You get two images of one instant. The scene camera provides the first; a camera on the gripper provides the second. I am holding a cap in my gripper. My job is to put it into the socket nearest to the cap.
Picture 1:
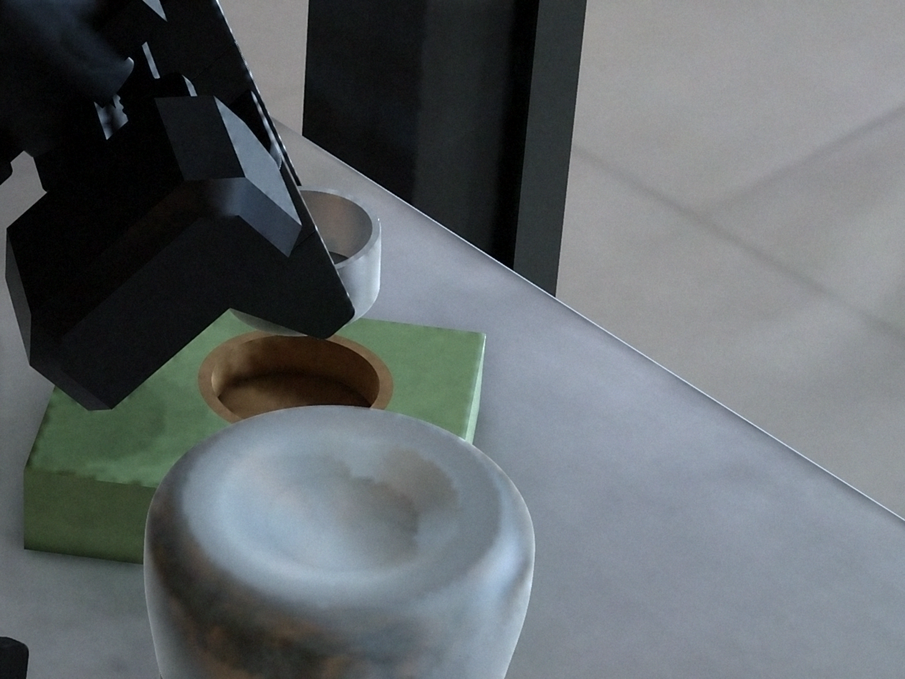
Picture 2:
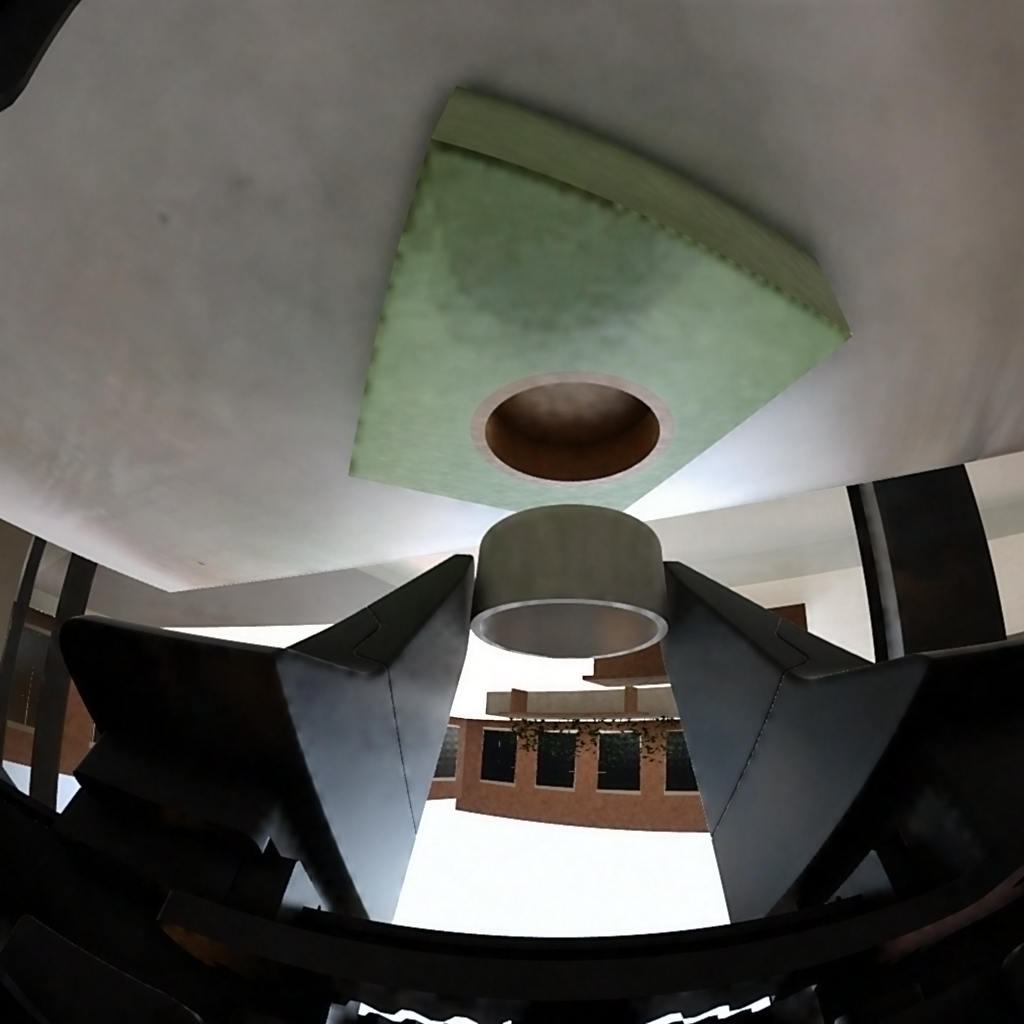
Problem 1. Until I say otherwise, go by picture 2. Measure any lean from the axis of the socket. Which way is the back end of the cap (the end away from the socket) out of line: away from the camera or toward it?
Toward it
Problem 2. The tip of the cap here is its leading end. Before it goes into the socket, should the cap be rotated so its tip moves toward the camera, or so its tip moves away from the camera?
It should be rotated so its tip moves toward the camera.
